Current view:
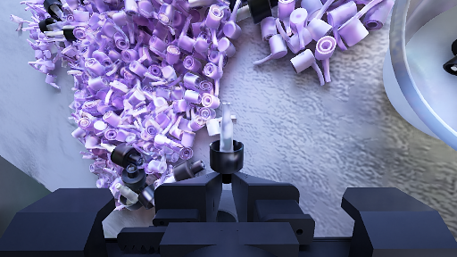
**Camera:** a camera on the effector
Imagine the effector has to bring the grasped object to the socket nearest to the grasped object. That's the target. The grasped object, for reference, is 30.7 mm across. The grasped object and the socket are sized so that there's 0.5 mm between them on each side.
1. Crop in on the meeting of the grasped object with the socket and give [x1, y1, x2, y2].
[140, 47, 350, 257]
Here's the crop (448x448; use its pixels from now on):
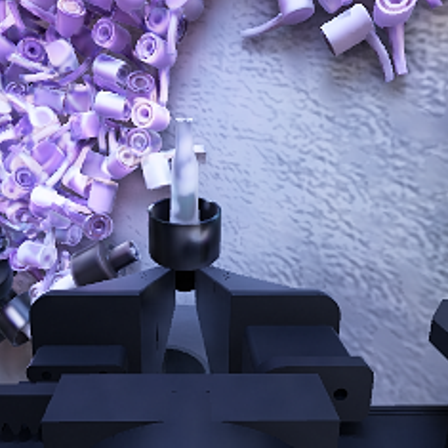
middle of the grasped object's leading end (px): (184, 282)
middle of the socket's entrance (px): (166, 369)
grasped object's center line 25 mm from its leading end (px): (184, 231)
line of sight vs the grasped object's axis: 56.1 deg
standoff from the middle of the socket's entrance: 30.0 mm
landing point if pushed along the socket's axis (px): (177, 348)
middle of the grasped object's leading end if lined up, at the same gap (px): (174, 296)
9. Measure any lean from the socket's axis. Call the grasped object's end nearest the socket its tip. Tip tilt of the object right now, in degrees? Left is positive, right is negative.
-5.8°
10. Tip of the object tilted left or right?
Right
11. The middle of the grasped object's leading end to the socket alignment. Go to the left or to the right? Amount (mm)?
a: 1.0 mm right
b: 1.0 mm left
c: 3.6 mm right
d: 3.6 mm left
d
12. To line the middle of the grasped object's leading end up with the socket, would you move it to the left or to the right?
left
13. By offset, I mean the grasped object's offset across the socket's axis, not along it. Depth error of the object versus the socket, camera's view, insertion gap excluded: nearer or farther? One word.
farther
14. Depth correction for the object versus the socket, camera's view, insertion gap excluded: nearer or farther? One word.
nearer
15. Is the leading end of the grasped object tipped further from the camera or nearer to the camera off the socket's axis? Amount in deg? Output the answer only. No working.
13.8 deg further
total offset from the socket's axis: 16.9 mm
